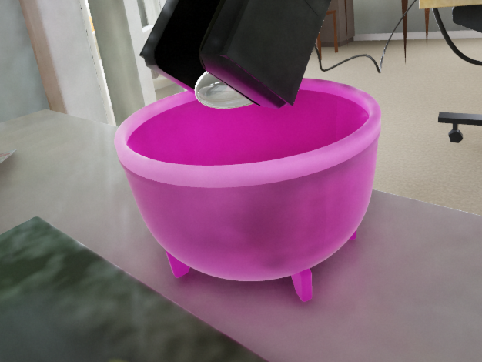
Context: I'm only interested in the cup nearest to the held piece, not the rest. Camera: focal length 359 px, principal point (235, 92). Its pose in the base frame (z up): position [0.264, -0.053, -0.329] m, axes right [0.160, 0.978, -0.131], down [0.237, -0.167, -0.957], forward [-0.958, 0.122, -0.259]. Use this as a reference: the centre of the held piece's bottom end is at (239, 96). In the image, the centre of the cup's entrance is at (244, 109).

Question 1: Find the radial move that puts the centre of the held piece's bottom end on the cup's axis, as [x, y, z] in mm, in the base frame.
[0.0, 0.7, 0.0]
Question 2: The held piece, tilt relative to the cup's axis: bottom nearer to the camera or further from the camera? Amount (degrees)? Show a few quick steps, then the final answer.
If it were straight, the held piece would be seen about 74° from end-on
It's seen about 72° from end-on
Its tail end leans 74 - 72 = 2° nearer to the camera, so its bottom points further from the camera
Answer: further, 2 degrees
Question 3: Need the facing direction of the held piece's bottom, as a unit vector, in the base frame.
[-0.03, 0.06, -1.00]
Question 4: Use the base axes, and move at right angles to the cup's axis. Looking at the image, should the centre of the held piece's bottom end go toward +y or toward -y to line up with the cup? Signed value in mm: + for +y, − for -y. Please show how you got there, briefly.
Move to the right ≈ 0.7 mm, along [0.14, 0.99, 0.00]
Move further from the camera ≈ 0.1 mm, along [-0.99, 0.14, 0.00]
y: 0.7 × 0.99 + 0.1 × 0.14 = 0.7 mm
Answer: +0.7
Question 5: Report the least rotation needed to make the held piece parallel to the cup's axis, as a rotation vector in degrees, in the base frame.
[-3, -1, 0]
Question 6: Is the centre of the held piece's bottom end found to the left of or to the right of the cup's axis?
left
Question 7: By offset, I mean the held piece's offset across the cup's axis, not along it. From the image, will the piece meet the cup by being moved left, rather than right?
No
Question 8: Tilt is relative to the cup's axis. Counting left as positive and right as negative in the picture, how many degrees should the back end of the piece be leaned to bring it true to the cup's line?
-3°
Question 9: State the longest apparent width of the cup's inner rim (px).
247 px
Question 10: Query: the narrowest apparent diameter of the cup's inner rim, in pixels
80 px
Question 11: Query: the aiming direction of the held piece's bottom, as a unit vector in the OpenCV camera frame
[0.19, 0.94, 0.29]
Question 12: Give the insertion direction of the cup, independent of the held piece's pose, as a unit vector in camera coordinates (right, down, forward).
[0.13, 0.96, 0.26]
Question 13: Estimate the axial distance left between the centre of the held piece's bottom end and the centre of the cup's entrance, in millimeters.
3.3 mm
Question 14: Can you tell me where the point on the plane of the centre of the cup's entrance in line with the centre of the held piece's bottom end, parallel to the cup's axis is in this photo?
(241, 110)
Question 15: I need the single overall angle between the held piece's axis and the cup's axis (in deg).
4 degrees
